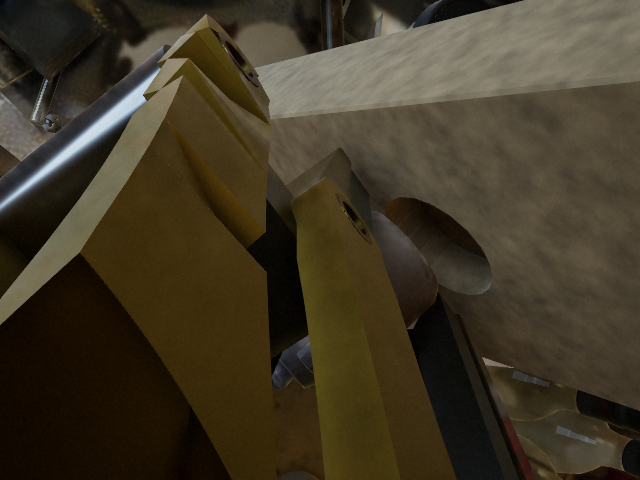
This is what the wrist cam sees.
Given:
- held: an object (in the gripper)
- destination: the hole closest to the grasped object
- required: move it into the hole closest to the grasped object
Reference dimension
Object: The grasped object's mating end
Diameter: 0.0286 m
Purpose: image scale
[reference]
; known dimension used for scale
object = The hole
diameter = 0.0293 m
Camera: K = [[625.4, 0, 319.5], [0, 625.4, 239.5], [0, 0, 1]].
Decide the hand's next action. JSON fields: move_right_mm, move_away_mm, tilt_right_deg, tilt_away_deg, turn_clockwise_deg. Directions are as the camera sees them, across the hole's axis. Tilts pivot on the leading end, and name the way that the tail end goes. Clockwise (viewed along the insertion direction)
{"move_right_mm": 6.4, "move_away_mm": 0.6, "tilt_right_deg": 5, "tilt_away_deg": -10, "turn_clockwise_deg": 0}
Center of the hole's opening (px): (435, 247)
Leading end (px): (395, 248)
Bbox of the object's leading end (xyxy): [353, 201, 441, 295]
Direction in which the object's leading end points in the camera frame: [0.74, -0.65, 0.19]
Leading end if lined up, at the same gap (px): (416, 269)
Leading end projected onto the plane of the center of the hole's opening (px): (415, 227)
